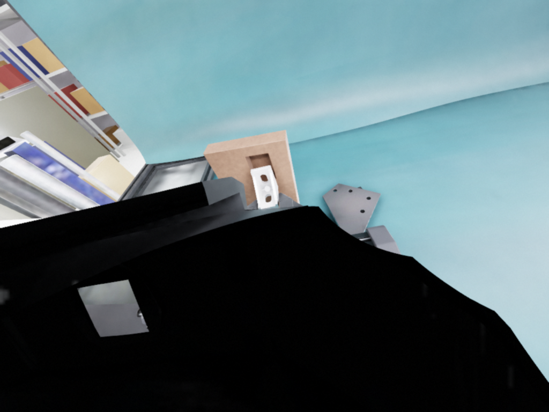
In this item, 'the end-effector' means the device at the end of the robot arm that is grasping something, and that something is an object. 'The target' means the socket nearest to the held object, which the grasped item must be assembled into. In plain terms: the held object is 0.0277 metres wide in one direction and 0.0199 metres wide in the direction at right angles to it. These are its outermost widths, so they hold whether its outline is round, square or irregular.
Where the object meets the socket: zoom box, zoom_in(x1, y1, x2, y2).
zoom_in(210, 120, 310, 220)
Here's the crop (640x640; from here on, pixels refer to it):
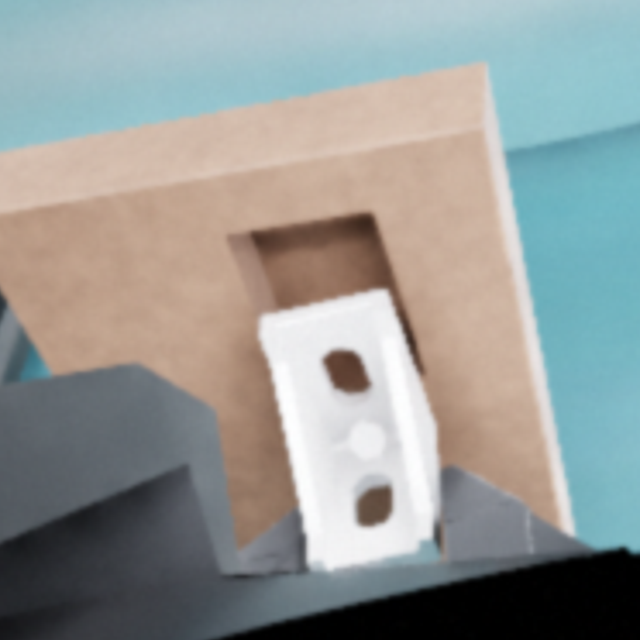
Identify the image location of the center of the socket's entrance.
[328, 309]
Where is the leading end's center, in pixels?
[350, 375]
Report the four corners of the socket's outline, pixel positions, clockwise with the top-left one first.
[220, 235], [377, 210], [425, 375], [287, 394]
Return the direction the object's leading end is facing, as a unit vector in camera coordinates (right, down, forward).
[-0.04, -0.74, 0.67]
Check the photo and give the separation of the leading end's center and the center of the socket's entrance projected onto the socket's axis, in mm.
6.6
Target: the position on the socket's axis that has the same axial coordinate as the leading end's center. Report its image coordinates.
[323, 338]
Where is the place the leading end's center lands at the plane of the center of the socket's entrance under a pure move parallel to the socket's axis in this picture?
[354, 346]
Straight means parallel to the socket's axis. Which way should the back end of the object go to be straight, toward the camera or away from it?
Away from the camera, by 4°.
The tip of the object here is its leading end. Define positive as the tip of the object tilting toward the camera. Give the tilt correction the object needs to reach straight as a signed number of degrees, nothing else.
4
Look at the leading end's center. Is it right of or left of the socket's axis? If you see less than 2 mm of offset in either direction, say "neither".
right
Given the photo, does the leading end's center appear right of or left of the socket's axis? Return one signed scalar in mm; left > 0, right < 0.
-4.7
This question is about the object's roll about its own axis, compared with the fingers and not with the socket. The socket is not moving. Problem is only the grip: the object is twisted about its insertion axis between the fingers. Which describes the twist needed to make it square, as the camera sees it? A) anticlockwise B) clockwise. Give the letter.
A
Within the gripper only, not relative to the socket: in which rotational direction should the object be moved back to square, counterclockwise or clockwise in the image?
Counterclockwise
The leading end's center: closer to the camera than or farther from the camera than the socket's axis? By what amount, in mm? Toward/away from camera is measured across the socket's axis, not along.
6.3 mm farther
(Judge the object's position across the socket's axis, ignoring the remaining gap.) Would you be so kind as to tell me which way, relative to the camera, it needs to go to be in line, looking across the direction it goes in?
Toward the camera
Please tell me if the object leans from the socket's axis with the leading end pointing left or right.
left
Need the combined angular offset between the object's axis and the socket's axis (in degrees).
6
